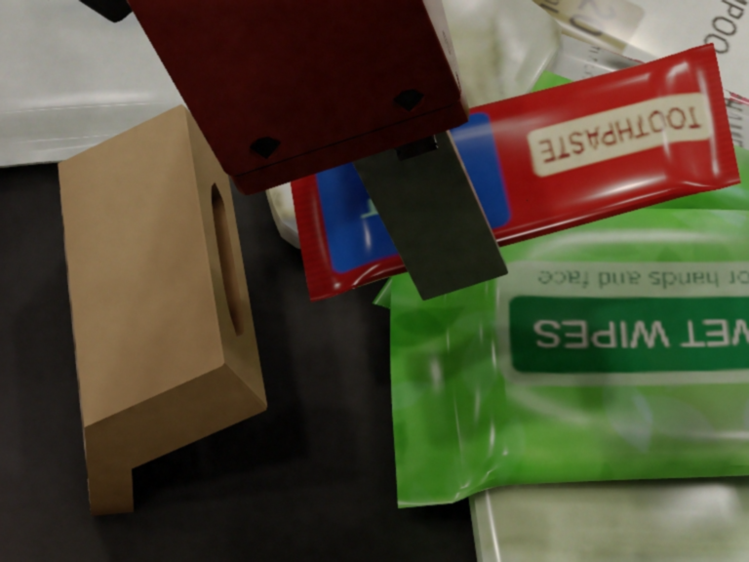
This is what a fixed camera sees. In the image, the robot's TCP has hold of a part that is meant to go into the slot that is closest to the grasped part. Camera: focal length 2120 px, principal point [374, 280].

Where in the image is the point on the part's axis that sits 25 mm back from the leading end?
[398, 197]

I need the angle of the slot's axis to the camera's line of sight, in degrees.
73

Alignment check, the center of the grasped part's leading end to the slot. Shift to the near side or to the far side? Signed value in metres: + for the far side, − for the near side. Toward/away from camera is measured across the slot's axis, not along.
+0.0056

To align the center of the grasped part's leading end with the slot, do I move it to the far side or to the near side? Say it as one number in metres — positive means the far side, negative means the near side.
+0.0056

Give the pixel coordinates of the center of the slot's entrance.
[226, 258]

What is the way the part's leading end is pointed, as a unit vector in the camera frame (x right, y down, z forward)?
[-0.96, 0.26, 0.06]

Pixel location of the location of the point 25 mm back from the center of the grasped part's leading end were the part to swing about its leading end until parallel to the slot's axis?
[390, 182]

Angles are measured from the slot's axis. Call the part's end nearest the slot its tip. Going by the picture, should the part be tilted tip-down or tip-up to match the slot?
tip-down

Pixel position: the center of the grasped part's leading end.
[296, 225]

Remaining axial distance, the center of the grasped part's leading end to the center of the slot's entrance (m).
0.0207 m

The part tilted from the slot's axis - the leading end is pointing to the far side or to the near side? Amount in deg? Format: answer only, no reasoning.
10 deg to the near side

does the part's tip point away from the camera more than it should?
no

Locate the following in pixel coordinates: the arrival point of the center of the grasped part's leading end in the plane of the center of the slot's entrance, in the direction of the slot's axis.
[220, 261]

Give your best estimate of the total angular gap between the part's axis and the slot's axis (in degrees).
13
